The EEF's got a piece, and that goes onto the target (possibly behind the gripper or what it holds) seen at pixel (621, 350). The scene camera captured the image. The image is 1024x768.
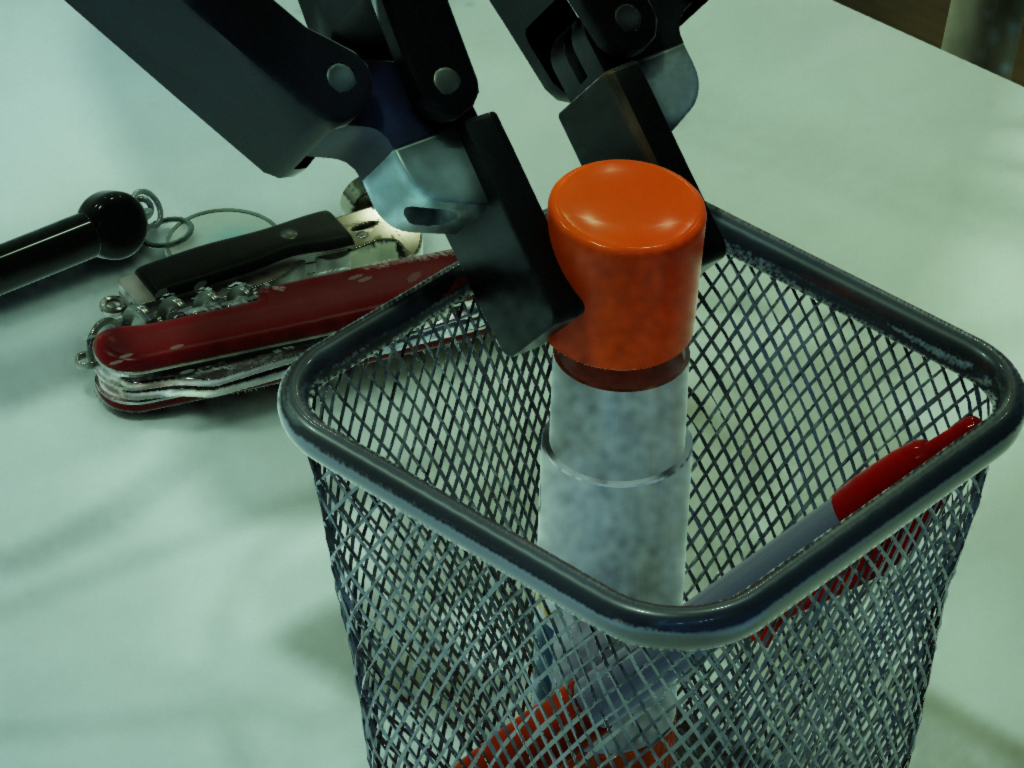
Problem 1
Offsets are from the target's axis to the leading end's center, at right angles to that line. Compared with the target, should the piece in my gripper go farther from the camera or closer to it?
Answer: It should go closer to the camera.

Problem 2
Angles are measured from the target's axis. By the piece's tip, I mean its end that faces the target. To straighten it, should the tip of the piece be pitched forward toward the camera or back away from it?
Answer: The tip should be pitched forward toward the camera.

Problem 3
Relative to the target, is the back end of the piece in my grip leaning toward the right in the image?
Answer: Yes

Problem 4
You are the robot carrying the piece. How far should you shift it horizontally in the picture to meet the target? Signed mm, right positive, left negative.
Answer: +1.3 mm

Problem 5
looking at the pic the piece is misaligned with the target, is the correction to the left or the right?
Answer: to the right
